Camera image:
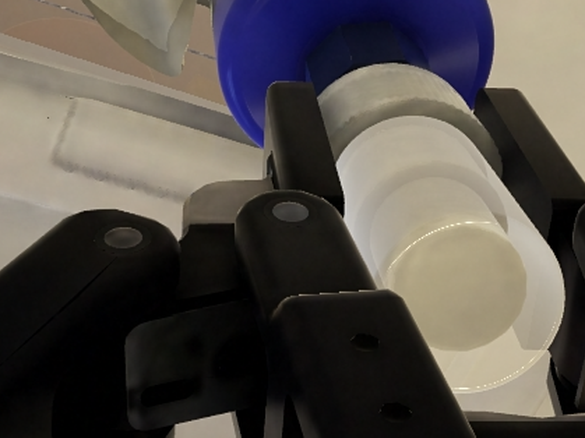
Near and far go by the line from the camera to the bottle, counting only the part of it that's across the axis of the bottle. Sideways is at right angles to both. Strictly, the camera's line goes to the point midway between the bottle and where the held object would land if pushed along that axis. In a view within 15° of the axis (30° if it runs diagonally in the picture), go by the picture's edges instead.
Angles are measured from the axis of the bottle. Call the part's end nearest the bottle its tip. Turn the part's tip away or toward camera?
toward
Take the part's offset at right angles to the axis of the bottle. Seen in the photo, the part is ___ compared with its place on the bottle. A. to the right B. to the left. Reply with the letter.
B
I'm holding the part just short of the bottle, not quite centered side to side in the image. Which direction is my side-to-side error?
Leftward.
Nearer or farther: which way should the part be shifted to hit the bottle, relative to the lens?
Farther
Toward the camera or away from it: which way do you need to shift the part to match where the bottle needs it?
Away
